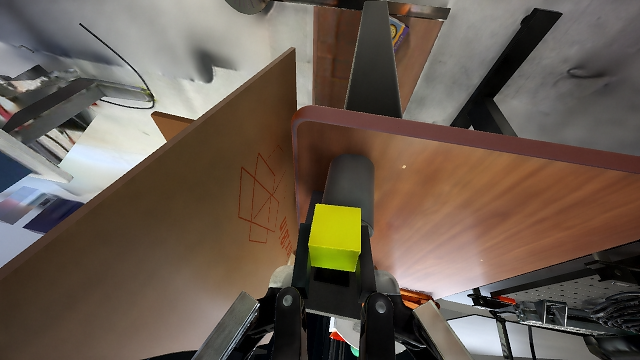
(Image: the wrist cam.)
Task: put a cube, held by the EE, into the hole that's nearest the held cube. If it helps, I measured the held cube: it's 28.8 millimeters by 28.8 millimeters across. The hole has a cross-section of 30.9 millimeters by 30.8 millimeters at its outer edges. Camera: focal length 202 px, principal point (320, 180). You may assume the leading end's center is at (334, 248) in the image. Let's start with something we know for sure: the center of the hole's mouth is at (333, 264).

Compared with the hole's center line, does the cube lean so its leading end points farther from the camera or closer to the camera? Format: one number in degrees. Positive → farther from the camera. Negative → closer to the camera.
-5

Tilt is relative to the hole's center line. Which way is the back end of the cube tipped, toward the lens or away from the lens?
Away from the lens

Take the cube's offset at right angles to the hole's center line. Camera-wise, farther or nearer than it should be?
Nearer

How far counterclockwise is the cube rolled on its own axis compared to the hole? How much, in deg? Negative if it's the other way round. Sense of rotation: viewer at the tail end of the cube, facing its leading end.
+2
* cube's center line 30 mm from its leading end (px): (336, 225)
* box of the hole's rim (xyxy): [312, 245, 352, 287]
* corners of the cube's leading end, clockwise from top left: (317, 227), (355, 232), (355, 272), (310, 266)
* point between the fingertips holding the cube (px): (333, 231)
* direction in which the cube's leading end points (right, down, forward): [0.02, 0.69, 0.72]

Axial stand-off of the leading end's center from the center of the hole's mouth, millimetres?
Hard to tell at this size: about 38 to 59 mm. A closer look would settle it.
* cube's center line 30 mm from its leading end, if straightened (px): (336, 229)
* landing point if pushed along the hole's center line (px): (332, 268)
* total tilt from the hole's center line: 5°
